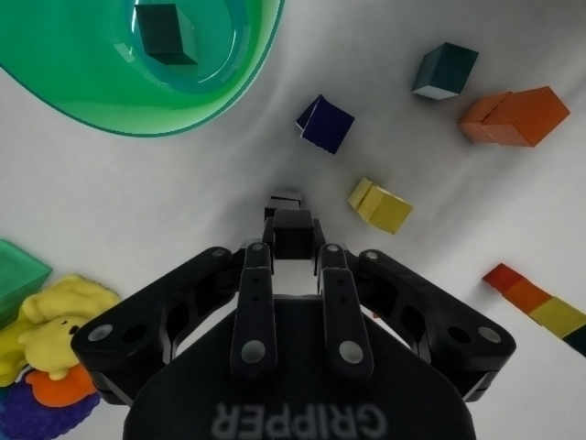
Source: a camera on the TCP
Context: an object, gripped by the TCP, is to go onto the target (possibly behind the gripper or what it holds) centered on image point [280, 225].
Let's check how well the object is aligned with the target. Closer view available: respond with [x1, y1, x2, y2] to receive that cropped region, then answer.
[240, 160, 340, 260]
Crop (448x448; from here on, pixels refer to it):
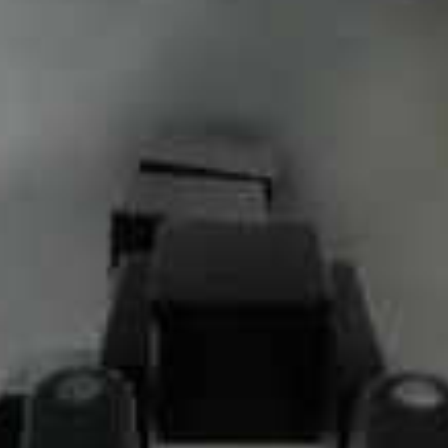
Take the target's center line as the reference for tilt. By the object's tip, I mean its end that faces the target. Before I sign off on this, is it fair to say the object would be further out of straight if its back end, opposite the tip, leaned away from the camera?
Yes
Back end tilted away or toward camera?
away
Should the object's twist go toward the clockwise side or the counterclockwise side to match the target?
clockwise
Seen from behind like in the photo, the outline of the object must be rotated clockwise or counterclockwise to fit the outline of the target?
clockwise
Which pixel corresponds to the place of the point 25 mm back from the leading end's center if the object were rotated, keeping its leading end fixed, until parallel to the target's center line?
(236, 355)
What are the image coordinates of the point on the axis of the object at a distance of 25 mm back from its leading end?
(240, 375)
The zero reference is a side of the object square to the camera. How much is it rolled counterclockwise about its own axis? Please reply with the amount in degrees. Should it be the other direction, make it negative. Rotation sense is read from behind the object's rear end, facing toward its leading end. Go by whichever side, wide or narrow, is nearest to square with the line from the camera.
-2
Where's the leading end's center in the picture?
(237, 287)
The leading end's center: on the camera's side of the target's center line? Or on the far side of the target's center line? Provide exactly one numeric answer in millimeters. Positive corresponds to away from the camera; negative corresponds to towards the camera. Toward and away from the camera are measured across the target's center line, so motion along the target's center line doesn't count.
-2.6
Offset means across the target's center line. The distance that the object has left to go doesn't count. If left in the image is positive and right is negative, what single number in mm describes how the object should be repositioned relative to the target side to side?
+8.9 mm
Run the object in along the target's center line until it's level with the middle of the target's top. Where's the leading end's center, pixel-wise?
(237, 279)
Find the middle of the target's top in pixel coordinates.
(184, 289)
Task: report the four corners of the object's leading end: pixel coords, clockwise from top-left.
(158, 216), (319, 218), (310, 352), (161, 352)
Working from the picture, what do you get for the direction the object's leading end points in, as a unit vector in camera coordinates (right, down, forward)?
[-0.01, -0.48, 0.88]
